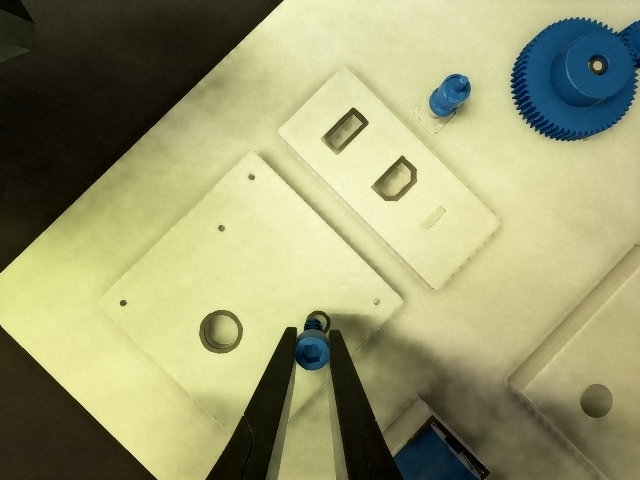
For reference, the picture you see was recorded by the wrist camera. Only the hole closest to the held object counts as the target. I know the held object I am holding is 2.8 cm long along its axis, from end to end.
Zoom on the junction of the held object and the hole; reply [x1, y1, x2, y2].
[260, 270, 360, 370]
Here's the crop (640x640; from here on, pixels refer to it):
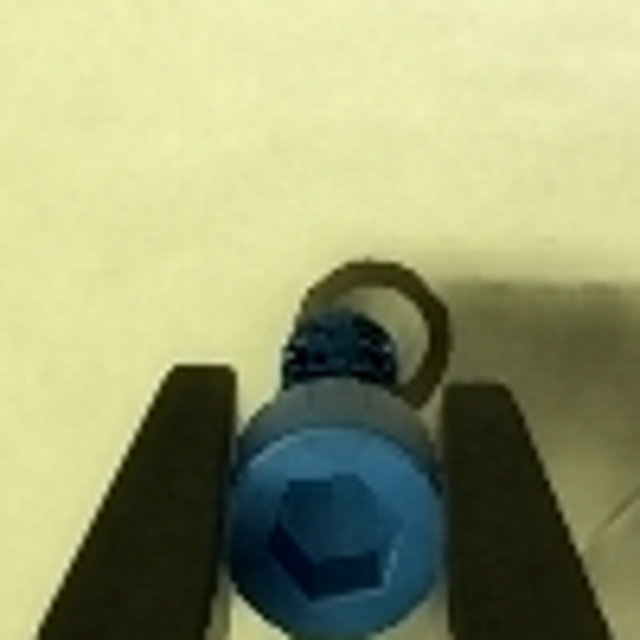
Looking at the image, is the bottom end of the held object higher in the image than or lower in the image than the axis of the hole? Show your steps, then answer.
Leading end at [340, 364], hole at [372, 341]
Gap along the axis ≈ 17.6 mm
Pushed straight in, it lands at [338, 306]
Its miss has a component of 35.7 px toward the top of the picture
Scale that way ≈ 12.63 px/mm
Offset = 35.7 / 12.63 = 2.8 mm
Answer: higher
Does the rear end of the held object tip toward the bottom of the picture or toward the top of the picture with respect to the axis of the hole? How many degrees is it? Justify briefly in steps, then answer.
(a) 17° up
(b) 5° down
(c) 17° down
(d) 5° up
Leading end at [340, 364]
20 mm back along its center line: [336, 478]
If it were straight, that would be at [342, 451]
The difference has a component of 27.1 px toward the bottom of the picture
At about 16.59 px/mm, that's 27.1 / 16.59 = 1.6 mm
Its rear end leans asin(1.6 / 20) = 5° that way, so its leading end points toward the top of the picture
Answer: b
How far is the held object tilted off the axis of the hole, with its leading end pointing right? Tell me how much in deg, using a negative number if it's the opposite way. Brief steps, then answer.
Leading end at [340, 364]
20 mm back along its center line: [336, 478]
If it were straight, that would be at [342, 451]
The difference has a component of 6.7 px left
At about 16.51 px/mm, that's 6.7 / 16.51 = 0.4 mm
Its rear end leans asin(0.4 / 20) = 1° that way, so its leading end points right
Answer: 1
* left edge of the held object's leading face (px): [281, 364]
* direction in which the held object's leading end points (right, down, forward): [-0.01, -0.07, 1.00]
